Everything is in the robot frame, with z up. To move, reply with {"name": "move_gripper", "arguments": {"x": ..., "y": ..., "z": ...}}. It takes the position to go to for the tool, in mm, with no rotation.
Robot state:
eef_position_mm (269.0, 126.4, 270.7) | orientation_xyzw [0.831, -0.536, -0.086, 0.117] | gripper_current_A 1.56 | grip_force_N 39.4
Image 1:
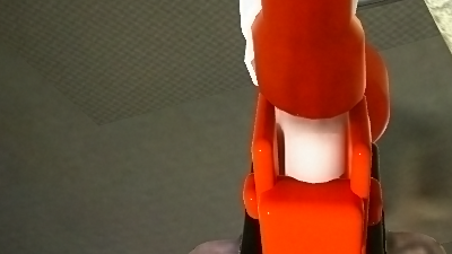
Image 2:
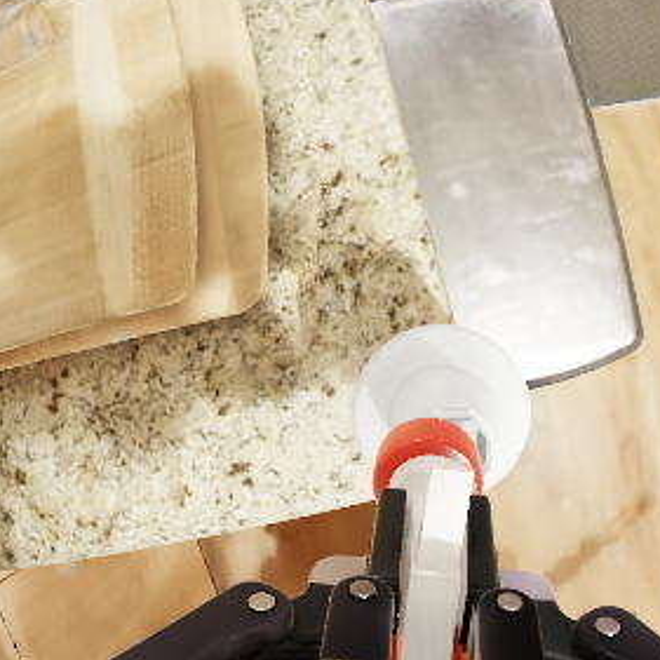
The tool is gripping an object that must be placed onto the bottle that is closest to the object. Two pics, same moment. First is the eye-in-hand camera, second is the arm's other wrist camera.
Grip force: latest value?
39.4 N
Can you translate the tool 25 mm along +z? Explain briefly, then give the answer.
Now at (269.0, 126.4, 270.7)
Move by (0.0, 0.0, 25.0)
x: 269.0 + 0.0 = 269.0
y: 126.4 + 0.0 = 126.4
z: 270.7 + 25.0 = 295.7
=> {"name": "move_gripper", "arguments": {"x": 269.0, "y": 126.4, "z": 295.7}}
